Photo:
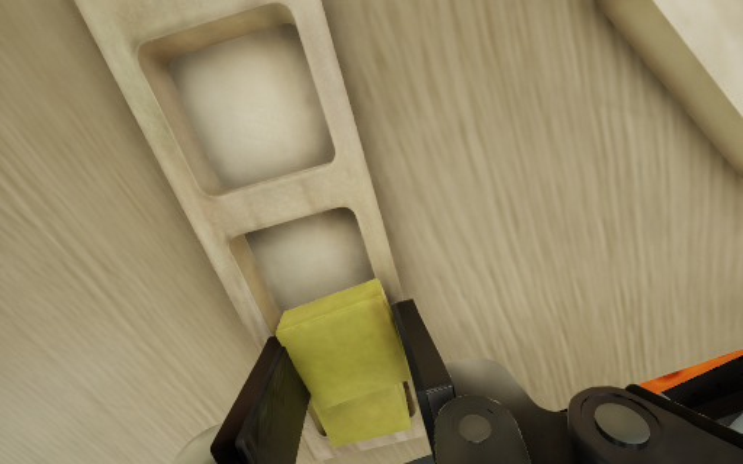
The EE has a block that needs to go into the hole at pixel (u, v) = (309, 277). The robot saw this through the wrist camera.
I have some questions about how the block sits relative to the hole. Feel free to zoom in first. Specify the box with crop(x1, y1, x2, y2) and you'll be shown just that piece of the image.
crop(120, 110, 460, 450)
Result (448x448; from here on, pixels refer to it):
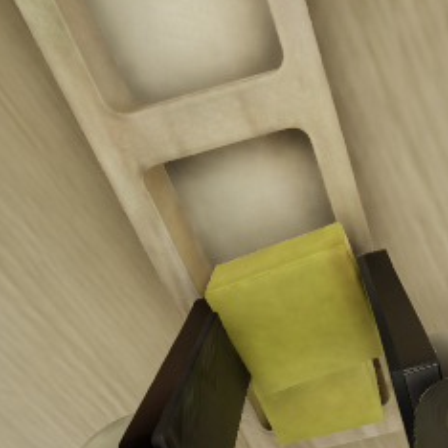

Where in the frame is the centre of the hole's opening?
(249, 221)

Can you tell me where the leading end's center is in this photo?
(301, 294)

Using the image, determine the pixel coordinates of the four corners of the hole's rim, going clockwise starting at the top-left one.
(136, 169), (306, 122), (349, 266), (201, 304)

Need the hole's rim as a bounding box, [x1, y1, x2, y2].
[136, 122, 349, 304]

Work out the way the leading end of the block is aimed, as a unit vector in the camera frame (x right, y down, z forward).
[-0.07, -0.32, 0.94]

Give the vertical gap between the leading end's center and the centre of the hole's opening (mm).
4.2

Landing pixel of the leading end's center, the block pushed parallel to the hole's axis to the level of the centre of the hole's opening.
(301, 283)

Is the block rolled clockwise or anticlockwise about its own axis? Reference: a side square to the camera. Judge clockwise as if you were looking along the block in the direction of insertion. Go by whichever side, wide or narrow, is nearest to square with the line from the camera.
Anticlockwise

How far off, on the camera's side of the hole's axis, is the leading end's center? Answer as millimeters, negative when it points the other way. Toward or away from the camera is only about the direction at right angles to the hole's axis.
-15.5

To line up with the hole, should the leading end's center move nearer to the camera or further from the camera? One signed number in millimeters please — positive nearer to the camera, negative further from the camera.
15.5

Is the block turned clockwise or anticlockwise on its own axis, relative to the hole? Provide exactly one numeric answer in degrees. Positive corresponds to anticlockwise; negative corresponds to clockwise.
5

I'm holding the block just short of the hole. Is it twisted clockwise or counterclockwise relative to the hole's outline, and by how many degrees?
Counterclockwise, 5 degrees.
